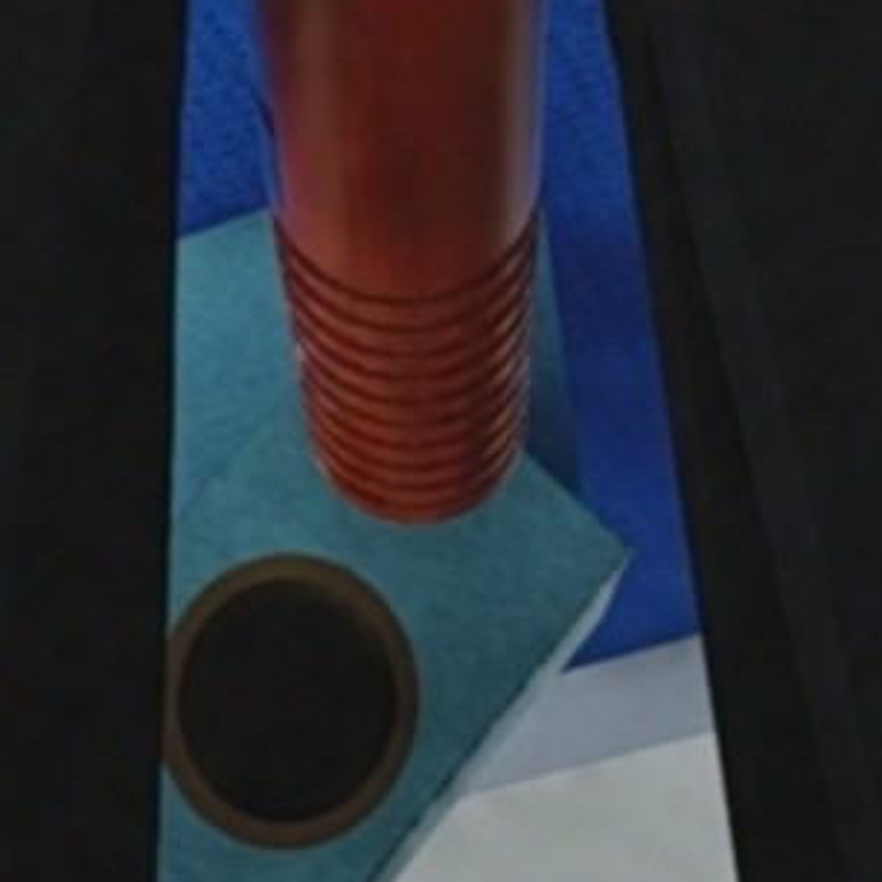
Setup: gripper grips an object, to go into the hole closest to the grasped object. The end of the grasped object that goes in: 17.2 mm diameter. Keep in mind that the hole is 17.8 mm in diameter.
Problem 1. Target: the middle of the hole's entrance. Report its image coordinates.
[286, 696]
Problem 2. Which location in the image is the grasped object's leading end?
[416, 418]
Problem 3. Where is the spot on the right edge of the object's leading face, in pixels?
[525, 416]
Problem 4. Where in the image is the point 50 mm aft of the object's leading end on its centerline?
[396, 41]
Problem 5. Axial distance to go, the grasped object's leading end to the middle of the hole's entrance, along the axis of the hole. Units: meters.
Hard to tell from nearly end-on: about 0.0090 to 0.0260 m. A side view would settle it.
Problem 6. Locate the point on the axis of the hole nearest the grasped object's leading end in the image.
[264, 666]
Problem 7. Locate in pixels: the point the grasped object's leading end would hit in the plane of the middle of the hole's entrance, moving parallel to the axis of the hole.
[420, 472]
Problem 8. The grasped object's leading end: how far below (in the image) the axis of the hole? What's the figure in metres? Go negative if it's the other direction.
-0.0172
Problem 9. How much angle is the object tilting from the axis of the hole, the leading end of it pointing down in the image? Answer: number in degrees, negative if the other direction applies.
11
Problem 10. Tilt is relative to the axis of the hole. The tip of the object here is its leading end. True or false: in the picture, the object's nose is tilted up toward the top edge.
False
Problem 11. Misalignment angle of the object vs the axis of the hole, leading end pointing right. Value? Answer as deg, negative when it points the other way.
0
